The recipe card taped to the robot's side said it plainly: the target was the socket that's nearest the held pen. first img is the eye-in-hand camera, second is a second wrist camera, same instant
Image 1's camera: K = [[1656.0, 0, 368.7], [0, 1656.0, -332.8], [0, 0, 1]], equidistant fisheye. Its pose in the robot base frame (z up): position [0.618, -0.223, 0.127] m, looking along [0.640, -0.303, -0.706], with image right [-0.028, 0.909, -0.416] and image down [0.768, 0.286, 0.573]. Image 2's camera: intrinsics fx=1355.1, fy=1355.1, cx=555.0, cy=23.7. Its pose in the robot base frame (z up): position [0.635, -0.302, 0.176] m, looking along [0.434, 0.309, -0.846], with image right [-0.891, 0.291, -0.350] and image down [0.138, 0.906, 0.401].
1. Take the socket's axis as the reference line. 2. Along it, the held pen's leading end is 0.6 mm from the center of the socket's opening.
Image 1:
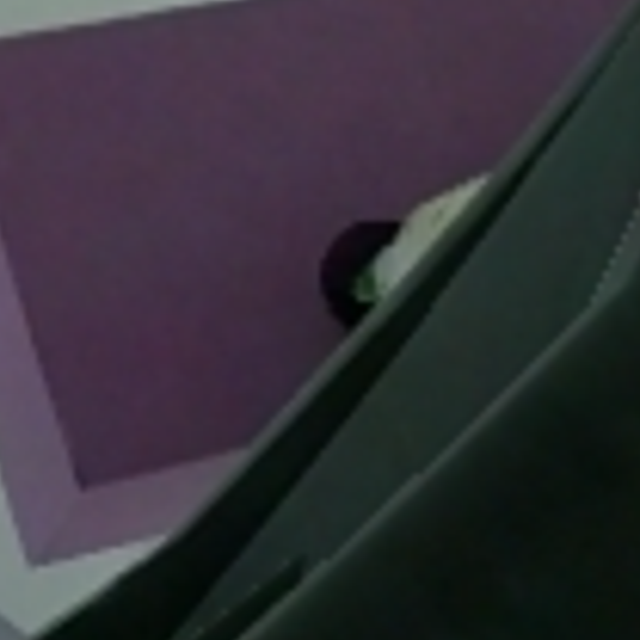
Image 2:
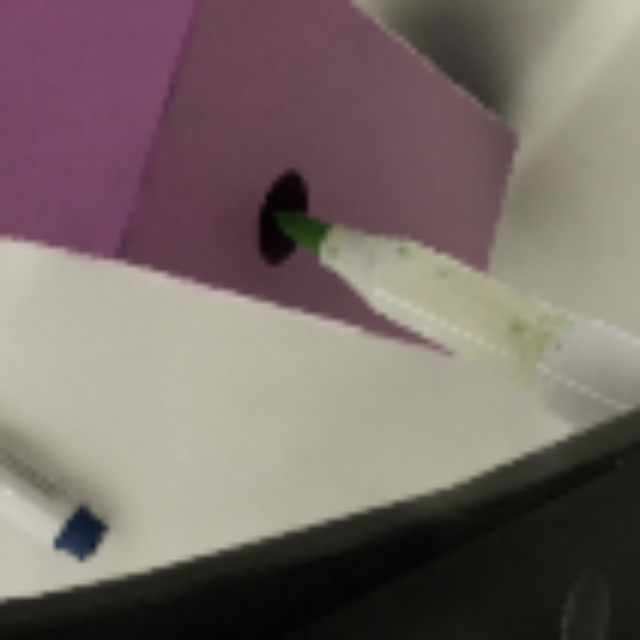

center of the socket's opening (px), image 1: [387, 282]
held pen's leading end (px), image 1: [362, 289]
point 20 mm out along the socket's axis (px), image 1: [479, 175]
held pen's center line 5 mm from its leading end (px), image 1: [389, 279]
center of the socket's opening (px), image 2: [283, 218]
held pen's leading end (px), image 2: [277, 216]
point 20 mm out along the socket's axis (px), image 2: [447, 252]
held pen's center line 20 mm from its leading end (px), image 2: [431, 294]
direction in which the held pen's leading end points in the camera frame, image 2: [-0.87, -0.36, 0.35]
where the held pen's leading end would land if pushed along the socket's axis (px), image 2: [273, 215]
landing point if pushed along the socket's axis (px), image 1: [359, 291]
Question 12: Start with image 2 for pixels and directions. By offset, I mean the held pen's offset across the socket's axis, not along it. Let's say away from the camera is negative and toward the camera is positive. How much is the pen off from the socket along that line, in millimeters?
+2 mm
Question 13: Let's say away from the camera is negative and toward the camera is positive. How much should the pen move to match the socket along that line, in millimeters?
-2 mm
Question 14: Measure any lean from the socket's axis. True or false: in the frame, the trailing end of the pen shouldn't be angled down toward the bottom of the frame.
True
